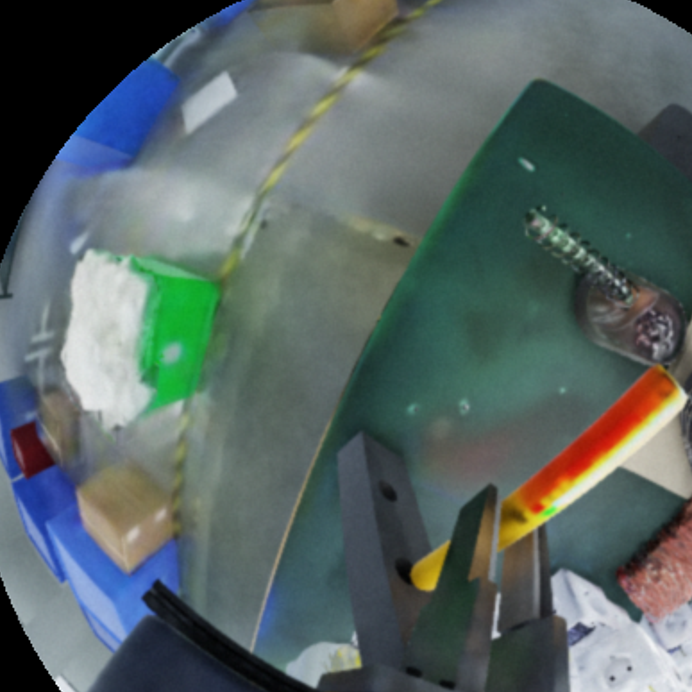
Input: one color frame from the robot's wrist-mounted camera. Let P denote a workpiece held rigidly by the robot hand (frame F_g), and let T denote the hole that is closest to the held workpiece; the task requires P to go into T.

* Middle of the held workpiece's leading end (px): (422, 577)
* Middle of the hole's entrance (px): (406, 570)
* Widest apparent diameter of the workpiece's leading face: 29 px
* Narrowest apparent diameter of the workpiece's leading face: 23 px
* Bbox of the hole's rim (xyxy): [394, 556, 418, 585]
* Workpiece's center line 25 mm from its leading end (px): (450, 560)
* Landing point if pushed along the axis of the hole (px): (414, 582)
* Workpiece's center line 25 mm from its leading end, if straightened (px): (458, 555)

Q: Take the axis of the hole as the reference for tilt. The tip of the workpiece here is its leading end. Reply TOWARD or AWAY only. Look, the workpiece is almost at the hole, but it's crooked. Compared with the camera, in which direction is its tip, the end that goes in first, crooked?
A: AWAY

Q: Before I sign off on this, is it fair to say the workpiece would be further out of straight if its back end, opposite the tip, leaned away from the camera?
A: No
